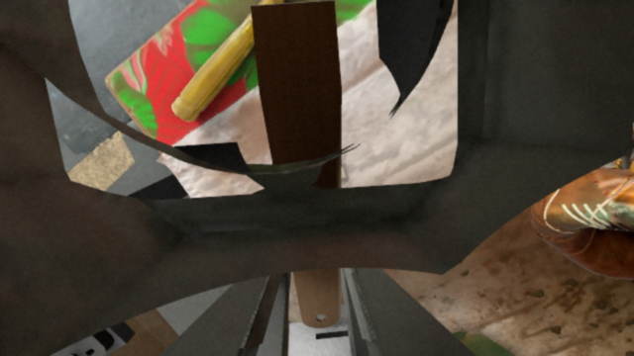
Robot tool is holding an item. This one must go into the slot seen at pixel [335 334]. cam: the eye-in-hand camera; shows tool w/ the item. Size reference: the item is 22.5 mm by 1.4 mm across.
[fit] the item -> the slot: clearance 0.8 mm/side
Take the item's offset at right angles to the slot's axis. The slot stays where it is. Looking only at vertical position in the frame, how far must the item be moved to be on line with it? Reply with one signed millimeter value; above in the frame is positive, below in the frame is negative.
-4.1 mm
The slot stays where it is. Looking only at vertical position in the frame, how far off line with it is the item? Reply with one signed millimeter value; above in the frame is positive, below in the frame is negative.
+4.1 mm
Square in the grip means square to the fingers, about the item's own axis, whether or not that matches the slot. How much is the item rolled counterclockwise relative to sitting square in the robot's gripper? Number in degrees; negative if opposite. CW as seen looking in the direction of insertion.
0
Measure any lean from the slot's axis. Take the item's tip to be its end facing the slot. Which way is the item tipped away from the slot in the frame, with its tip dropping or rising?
dropping
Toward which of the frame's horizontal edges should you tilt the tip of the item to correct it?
Toward the top edge
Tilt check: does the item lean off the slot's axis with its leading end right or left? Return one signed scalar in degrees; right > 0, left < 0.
-10
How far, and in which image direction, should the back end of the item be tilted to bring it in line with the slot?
10° to the left
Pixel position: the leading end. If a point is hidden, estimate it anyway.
(322, 327)
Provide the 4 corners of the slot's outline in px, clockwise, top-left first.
(315, 333), (355, 329), (356, 335), (315, 339)
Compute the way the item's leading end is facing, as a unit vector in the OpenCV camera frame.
[0.05, 0.79, 0.62]
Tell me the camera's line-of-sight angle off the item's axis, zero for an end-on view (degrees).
23 deg
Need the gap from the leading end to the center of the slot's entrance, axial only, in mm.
1.5 mm
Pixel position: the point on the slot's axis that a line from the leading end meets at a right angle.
(335, 333)
